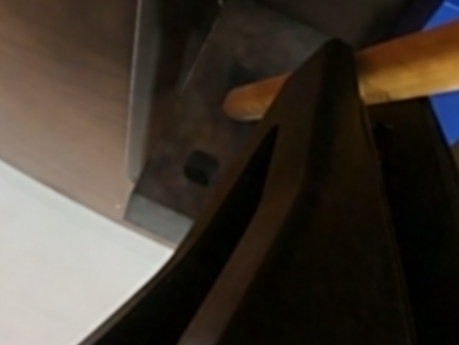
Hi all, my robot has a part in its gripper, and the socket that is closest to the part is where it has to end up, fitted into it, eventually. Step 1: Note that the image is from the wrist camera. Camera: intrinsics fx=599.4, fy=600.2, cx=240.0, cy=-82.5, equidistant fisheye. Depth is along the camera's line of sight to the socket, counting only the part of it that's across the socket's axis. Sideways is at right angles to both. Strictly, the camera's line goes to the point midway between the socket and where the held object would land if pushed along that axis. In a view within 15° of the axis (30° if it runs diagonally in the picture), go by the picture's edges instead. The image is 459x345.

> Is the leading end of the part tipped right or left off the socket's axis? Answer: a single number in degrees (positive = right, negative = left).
-12.2
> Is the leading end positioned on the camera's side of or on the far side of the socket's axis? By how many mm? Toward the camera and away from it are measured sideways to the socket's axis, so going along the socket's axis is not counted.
camera's side, 7.5 mm
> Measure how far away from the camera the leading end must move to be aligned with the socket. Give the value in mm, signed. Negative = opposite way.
7.5
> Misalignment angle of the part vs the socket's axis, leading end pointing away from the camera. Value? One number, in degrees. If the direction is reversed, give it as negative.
13.4
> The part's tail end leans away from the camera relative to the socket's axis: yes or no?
no
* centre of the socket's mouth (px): (240, 80)
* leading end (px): (236, 105)
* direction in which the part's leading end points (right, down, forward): [-0.29, 0.35, 0.89]
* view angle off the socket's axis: 27.2°
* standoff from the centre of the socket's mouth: 2.2 mm
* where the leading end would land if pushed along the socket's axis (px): (234, 108)
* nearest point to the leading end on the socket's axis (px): (242, 76)
